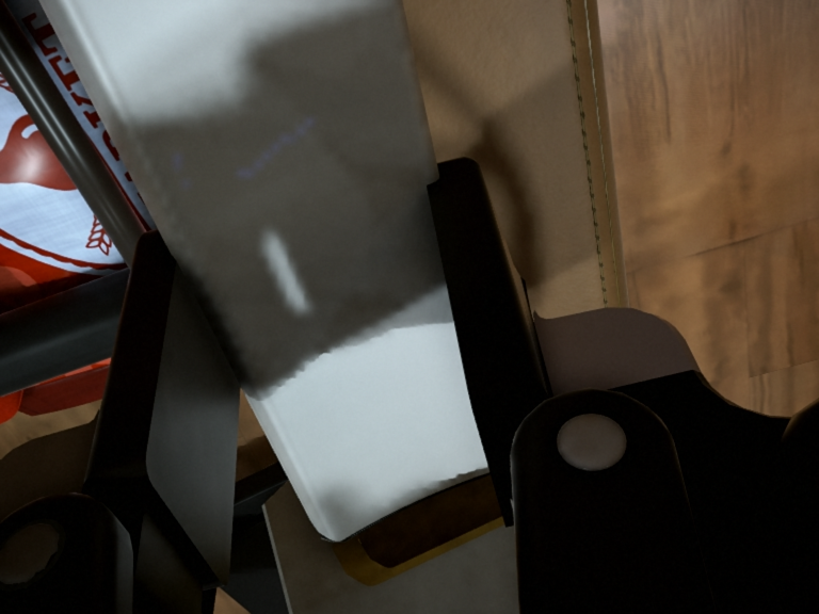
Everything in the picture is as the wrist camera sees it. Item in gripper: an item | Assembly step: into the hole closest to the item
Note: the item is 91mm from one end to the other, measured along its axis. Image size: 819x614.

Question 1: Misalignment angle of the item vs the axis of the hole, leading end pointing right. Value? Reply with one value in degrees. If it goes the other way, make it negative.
-1
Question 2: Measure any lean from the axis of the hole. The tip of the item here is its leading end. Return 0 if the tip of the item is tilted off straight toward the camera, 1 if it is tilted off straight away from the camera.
1
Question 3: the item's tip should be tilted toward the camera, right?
yes
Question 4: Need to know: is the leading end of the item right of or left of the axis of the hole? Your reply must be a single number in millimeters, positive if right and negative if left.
-7.6
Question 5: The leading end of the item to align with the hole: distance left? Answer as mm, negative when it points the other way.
-7.6
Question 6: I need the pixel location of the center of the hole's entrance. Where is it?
(460, 499)
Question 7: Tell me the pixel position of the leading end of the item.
(408, 491)
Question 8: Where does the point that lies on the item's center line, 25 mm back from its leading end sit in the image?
(371, 387)
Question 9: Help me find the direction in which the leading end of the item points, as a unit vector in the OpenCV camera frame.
[0.20, 0.73, 0.65]
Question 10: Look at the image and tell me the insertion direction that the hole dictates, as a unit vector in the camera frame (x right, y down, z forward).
[0.24, 0.79, 0.56]
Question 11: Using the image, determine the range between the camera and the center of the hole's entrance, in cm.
13.2 cm
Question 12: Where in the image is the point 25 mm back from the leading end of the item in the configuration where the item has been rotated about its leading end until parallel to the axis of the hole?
(365, 375)
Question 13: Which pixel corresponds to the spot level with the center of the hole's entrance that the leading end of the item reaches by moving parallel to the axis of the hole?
(417, 514)
